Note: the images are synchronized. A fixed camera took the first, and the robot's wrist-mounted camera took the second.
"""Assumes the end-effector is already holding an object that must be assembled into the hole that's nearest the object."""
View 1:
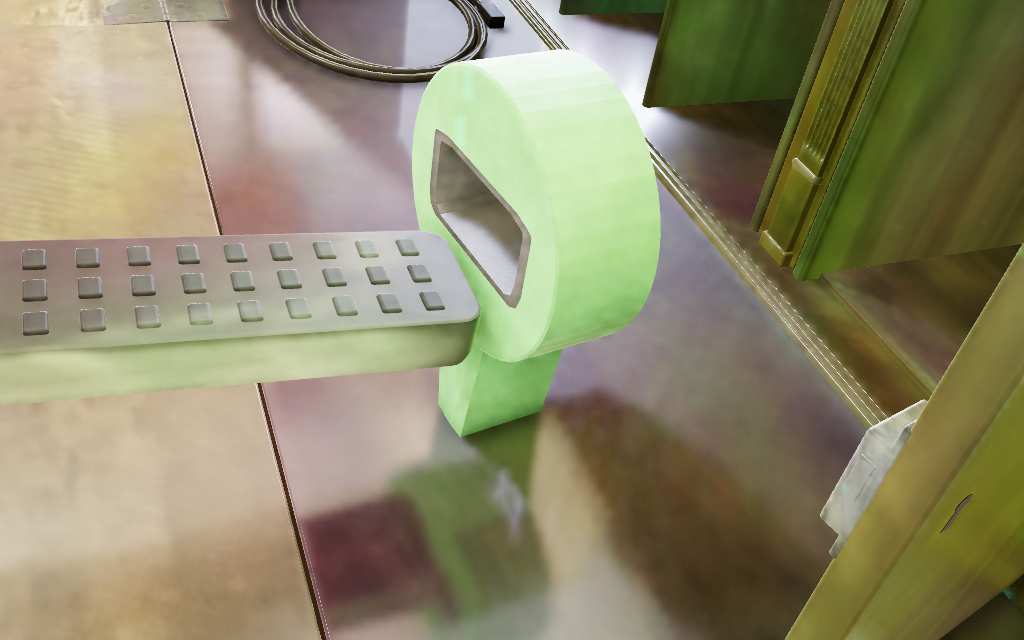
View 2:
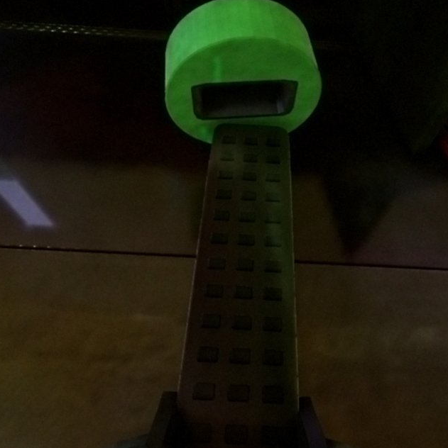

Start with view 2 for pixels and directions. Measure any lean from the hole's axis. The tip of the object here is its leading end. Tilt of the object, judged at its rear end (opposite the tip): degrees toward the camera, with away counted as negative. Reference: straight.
7°

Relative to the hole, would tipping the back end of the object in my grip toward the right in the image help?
Yes

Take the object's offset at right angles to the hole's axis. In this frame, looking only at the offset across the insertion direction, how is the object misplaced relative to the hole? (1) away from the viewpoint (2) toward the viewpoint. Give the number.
1

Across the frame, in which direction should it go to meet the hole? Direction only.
left

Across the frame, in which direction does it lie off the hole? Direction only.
right
